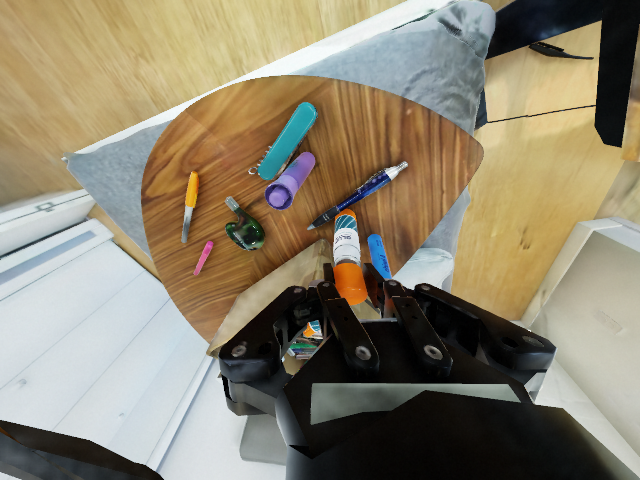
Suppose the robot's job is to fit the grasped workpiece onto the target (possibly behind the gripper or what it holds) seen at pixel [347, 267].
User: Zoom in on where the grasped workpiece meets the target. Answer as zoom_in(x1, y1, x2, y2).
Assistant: zoom_in(300, 220, 400, 320)
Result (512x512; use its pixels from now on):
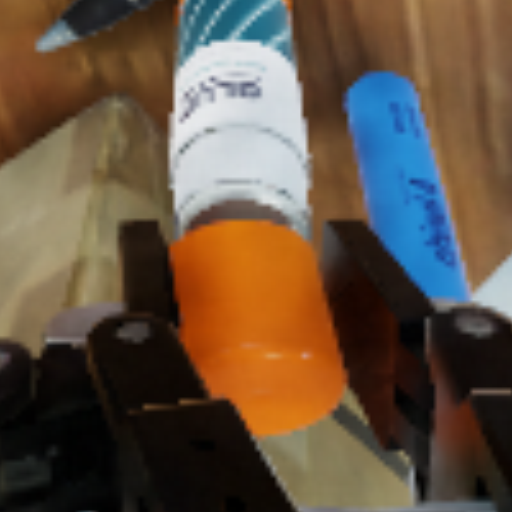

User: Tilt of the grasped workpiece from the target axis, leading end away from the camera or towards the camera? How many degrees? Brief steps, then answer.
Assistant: Leading end at [235, 268]
20 mm back along its center line: [251, 369]
If it were straight, that would be at [236, 357]
The difference has a component of 14.1 px away from the camera
At about 4.23 px/mm, that's 14.1 / 4.23 = 3.3 mm
Its tail end leans asin(3.3 / 20) = 9° that way, so its leading end points towards the camera
=> 9° towards

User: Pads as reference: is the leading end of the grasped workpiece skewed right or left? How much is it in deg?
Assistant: 0°

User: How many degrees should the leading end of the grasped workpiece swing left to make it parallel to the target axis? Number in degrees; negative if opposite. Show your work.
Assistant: Leading end at [235, 268]
20 mm back along its center line: [251, 369]
If it were straight, that would be at [236, 357]
The difference has a component of 14.8 px right
At about 6.32 px/mm, that's 14.8 / 6.32 = 2.3 mm
Its tail end leans asin(2.3 / 20) = 7° that way, so its leading end points left
=> -7

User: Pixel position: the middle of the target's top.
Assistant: [242, 243]

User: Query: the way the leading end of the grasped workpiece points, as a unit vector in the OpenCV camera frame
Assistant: [-0.03, -0.68, 0.73]

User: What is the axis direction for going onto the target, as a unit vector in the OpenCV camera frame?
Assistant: [0.11, -0.56, 0.82]

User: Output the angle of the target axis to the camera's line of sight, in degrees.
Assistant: 42

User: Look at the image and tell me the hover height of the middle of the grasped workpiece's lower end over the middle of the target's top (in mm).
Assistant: 4.3

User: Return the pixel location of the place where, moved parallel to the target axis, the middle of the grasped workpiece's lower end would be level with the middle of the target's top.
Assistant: [235, 251]
